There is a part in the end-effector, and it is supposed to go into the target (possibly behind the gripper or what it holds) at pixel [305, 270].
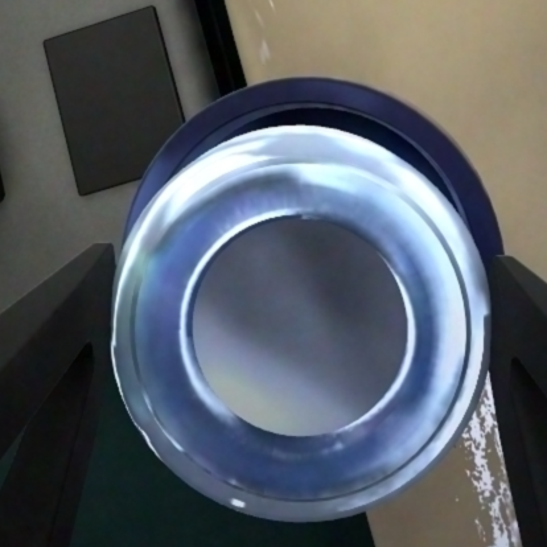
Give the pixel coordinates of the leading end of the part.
(298, 299)
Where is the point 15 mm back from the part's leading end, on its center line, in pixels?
(299, 328)
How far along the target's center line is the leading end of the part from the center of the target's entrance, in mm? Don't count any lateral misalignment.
Can't tell exactly from nearly end-on: probably 2 to 17 mm. A look from the side would help.
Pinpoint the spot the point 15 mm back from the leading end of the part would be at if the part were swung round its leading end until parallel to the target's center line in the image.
(286, 319)
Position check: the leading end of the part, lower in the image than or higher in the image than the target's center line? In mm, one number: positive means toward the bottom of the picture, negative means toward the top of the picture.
3.5
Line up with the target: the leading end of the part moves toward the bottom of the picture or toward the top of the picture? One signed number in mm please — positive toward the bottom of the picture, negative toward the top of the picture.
-3.5
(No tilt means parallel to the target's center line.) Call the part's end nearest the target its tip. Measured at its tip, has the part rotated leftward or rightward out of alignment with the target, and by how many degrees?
Leftward, 7.4°
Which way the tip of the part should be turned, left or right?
It should be turned to the right.
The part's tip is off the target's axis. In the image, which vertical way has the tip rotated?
Up
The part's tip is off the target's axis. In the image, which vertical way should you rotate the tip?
Down
